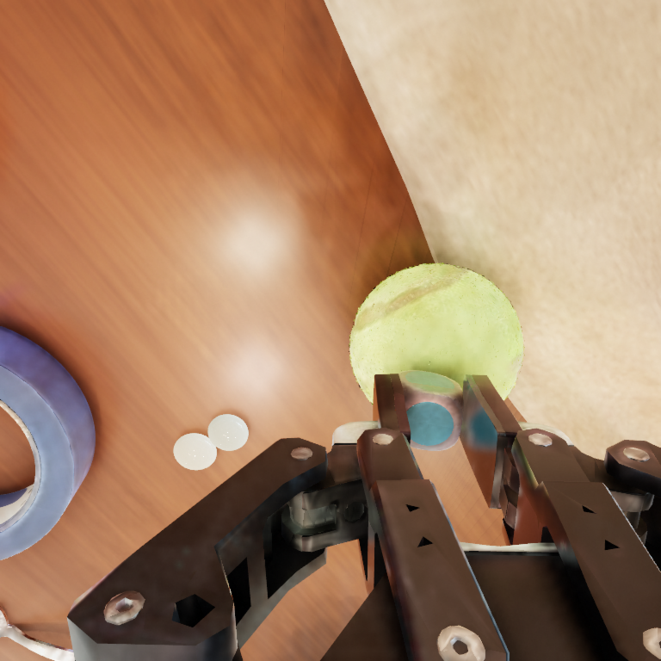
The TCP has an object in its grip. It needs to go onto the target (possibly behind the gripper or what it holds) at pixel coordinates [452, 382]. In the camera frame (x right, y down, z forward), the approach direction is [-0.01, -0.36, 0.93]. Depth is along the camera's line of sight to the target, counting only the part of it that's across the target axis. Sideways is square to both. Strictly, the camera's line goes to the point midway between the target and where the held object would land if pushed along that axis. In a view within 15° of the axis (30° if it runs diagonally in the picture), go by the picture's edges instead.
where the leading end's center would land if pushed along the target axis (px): (421, 394)
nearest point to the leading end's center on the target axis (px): (453, 384)
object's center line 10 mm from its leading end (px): (426, 408)
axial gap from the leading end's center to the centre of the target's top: 1.2 mm
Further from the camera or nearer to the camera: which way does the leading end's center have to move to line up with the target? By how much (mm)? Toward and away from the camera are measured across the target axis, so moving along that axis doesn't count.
0.1 mm nearer
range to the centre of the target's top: 18.5 cm
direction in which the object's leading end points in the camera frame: [0.02, -0.25, 0.97]
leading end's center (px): (421, 396)
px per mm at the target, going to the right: 3.1
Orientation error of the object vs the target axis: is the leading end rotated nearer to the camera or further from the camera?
further
